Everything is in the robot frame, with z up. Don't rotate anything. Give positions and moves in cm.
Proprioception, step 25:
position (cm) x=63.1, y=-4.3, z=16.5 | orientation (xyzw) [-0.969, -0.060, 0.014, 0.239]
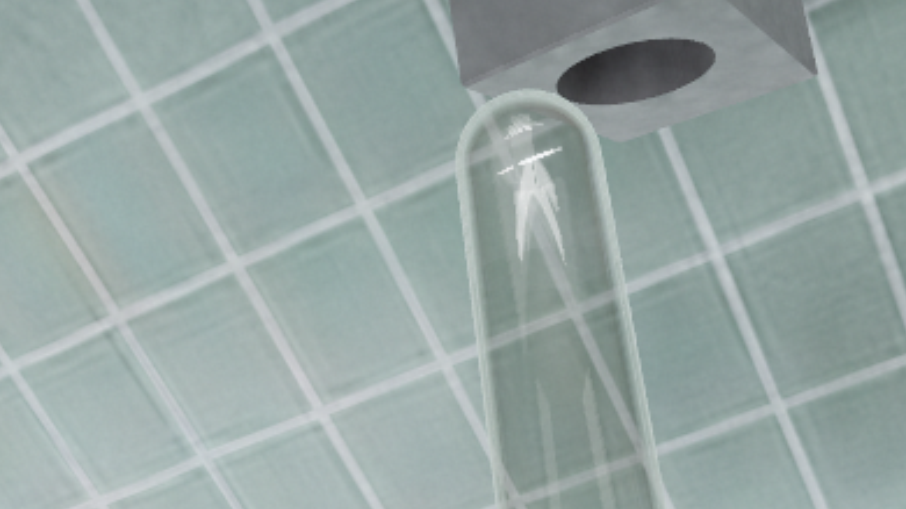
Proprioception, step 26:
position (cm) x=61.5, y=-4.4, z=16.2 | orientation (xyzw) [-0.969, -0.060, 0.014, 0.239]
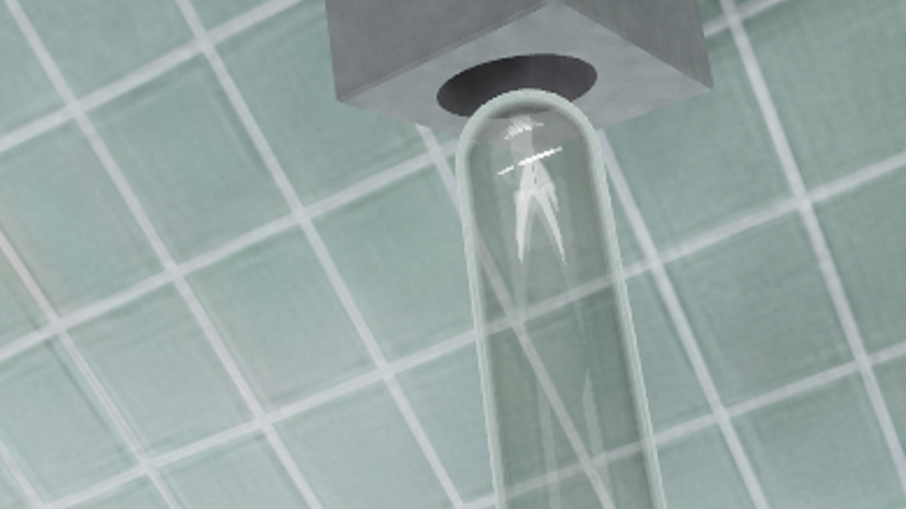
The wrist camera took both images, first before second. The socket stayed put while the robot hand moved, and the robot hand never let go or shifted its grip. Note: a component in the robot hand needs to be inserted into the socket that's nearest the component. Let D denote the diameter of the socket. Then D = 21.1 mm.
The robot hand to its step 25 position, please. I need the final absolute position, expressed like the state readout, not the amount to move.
x=63.1, y=-4.3, z=16.5

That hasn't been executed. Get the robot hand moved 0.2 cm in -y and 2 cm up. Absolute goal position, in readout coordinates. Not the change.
x=61.5, y=-4.6, z=18.2
